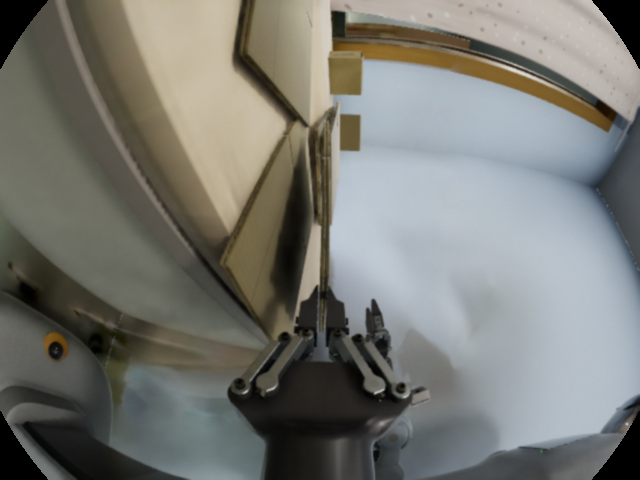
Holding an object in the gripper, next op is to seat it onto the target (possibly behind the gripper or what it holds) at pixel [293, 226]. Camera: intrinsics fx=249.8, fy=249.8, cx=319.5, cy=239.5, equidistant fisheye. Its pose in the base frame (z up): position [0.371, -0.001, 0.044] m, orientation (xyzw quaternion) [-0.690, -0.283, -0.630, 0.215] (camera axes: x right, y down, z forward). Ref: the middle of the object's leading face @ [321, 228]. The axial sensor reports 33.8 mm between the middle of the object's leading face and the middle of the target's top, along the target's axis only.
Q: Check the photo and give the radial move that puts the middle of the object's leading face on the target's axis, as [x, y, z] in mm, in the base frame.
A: [0.3, 1.1, 0.0]
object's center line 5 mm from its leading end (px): [325, 228]
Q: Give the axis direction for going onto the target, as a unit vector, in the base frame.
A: [0.00, 0.00, -1.00]
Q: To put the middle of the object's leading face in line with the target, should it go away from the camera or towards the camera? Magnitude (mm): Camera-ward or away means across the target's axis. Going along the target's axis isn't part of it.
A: Can't tell exactly from this view: somewhere between 17 mm towards and 6 mm away. I'd look again from closer, or from another side.
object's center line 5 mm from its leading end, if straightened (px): [325, 228]
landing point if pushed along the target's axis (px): [293, 227]
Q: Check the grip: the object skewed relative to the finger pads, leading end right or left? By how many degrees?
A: Can't tell exactly from this view: somewhere between 124 degrees left and 84 degrees left. A closer look or another angle would help.
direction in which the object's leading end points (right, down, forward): [-1.00, -0.02, 0.01]
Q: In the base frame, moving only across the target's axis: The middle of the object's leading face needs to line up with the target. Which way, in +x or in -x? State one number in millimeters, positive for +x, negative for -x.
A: 0
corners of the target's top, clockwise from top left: [305, 105], [314, 215], [286, 359], [228, 264]
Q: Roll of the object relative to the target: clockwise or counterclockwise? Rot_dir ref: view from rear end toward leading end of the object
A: counterclockwise
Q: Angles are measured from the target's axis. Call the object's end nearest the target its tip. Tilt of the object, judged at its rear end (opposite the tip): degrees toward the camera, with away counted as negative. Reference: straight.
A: -6°
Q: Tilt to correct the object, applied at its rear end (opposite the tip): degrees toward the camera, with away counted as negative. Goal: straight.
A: 6°
